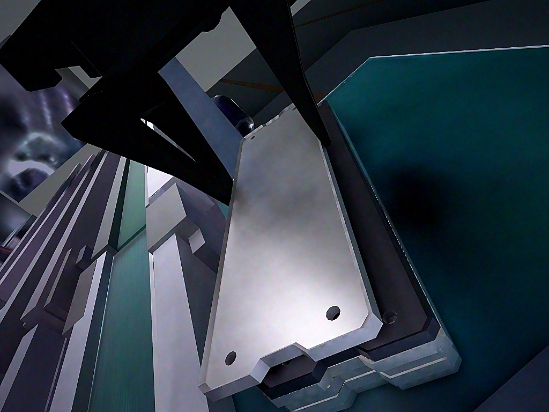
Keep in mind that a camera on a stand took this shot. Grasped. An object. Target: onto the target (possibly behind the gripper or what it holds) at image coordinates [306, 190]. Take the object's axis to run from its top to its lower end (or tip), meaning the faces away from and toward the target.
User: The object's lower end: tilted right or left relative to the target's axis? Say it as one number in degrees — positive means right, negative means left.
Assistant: 0.4
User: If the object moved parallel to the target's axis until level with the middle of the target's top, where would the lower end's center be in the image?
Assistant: (289, 203)
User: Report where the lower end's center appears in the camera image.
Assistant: (278, 190)
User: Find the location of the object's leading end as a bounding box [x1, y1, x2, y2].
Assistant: [206, 99, 386, 404]
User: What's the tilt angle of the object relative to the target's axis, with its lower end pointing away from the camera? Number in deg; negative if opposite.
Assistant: -1.1
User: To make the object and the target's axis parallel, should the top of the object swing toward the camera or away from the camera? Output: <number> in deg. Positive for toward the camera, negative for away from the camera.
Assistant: 1.1
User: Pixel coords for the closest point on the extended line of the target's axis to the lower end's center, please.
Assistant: (295, 177)
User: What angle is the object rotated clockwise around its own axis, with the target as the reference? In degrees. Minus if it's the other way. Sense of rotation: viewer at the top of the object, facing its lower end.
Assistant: 0.3
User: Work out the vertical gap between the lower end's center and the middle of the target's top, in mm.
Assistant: 8.6 mm
